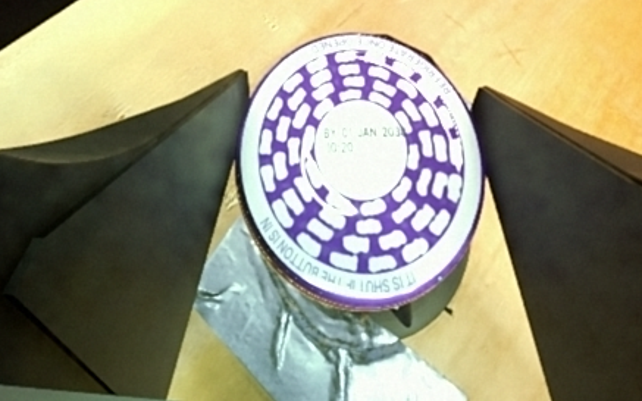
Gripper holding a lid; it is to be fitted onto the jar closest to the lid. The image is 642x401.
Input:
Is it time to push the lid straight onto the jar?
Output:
No. Swing the lid's top 6 degrees left, pivoting on its bottom. Move the lid 2.6 mm right and 11.0 mm farther from the camera. Then slide it straight on.
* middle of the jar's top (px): (368, 122)
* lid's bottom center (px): (357, 153)
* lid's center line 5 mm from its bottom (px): (359, 149)
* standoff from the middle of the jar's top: 7.4 mm
